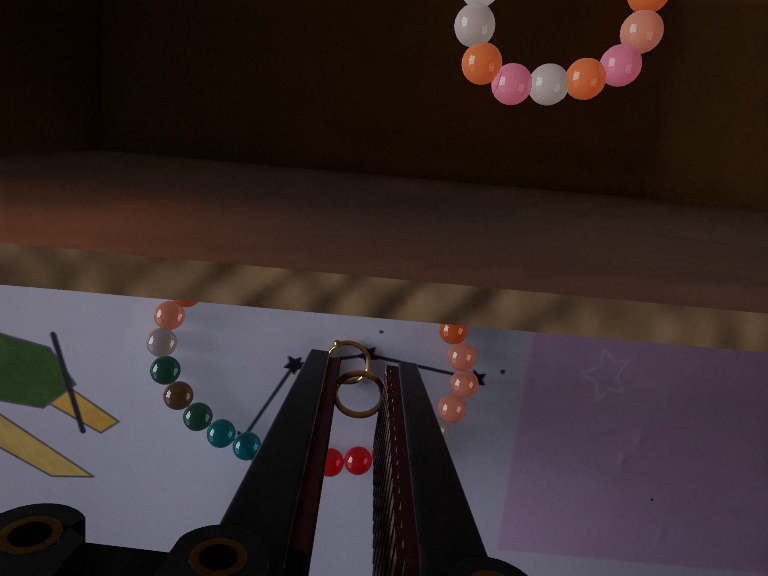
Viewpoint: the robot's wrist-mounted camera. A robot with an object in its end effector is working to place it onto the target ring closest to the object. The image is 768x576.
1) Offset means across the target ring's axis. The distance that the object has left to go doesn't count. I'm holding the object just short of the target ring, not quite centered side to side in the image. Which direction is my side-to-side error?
Rightward.
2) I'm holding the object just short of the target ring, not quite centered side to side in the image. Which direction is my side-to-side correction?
Leftward.
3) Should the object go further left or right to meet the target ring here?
left
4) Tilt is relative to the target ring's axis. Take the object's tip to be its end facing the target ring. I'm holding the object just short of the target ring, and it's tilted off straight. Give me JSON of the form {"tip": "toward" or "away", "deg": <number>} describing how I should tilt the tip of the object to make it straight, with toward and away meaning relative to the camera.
{"tip": "away", "deg": 7}
